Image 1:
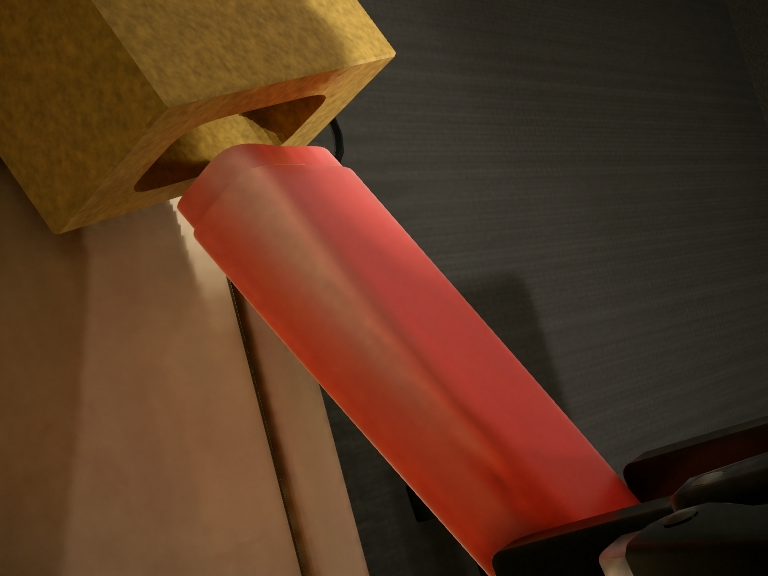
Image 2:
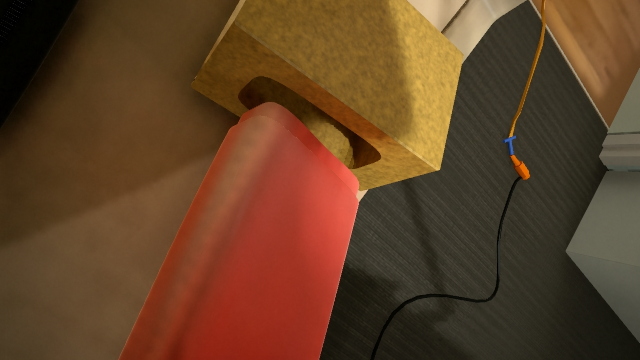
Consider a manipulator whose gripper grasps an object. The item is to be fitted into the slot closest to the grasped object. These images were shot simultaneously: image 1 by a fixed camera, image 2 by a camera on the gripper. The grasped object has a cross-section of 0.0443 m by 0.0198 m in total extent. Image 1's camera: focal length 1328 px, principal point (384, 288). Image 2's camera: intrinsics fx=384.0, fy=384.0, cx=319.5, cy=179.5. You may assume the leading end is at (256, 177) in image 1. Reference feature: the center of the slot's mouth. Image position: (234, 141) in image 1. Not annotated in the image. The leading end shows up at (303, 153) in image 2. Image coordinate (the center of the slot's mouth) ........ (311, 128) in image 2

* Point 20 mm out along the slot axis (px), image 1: (294, 225)
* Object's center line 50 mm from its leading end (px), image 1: (424, 372)
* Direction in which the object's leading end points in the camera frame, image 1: [-0.64, -0.73, 0.24]
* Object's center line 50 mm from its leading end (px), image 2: (244, 316)
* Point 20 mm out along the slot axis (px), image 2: (289, 185)
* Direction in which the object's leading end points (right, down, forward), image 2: [0.25, -0.80, 0.54]
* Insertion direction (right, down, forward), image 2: [0.30, -0.86, 0.41]
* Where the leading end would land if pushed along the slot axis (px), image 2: (311, 132)
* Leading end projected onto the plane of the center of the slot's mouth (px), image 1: (233, 146)
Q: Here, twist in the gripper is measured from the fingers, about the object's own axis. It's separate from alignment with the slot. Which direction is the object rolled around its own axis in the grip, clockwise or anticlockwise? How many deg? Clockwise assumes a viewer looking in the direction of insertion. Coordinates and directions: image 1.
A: Clockwise, 18°
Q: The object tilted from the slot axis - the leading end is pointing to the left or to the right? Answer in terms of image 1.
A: Left
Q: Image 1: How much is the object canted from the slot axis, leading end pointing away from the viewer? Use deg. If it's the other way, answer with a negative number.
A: 7
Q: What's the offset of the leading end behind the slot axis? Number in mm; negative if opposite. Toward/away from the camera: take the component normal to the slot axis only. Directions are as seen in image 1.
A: 2
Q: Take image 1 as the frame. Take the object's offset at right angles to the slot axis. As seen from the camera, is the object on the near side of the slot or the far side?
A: far
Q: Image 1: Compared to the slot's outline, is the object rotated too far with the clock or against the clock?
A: with
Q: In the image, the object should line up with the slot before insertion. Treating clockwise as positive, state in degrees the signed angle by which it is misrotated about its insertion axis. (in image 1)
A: +13°
